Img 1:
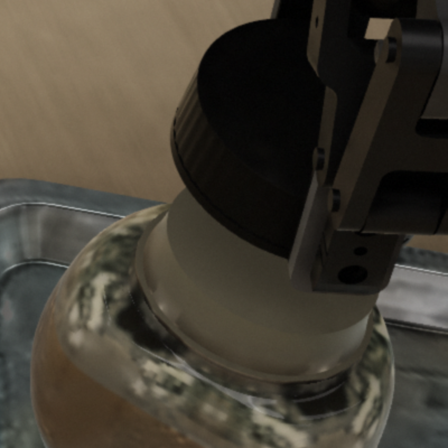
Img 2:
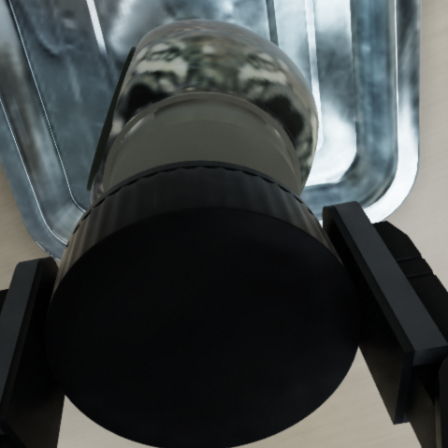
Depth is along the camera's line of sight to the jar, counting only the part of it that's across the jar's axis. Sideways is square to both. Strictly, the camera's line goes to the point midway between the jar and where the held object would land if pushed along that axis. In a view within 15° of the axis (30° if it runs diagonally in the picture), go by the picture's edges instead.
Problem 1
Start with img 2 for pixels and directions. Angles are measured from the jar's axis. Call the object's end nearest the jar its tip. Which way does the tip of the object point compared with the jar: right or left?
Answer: Left
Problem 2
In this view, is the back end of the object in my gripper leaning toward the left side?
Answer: No
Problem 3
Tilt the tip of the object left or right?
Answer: Right
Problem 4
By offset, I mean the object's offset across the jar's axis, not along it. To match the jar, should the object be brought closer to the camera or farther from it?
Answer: Closer
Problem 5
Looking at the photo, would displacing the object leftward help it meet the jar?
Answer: No
